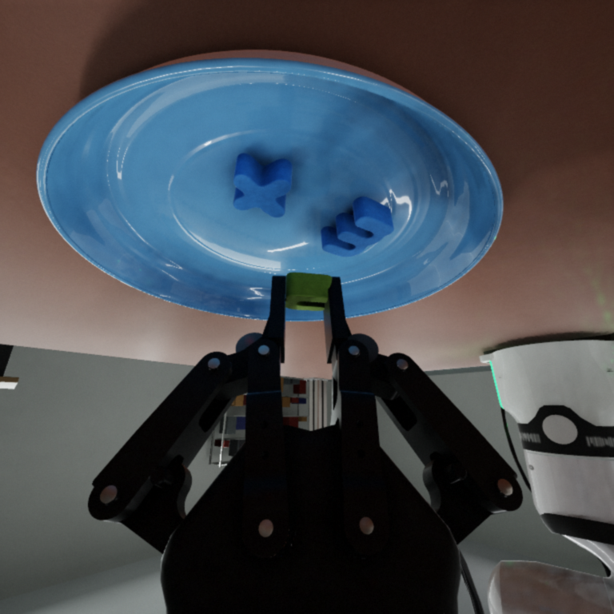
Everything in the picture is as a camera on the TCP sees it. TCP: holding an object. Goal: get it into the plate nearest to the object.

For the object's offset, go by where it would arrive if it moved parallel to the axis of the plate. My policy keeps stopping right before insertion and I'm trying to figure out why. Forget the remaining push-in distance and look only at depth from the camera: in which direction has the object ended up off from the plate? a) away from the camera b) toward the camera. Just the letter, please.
b
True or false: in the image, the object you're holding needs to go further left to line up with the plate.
True
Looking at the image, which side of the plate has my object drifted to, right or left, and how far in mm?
Right, 13 mm
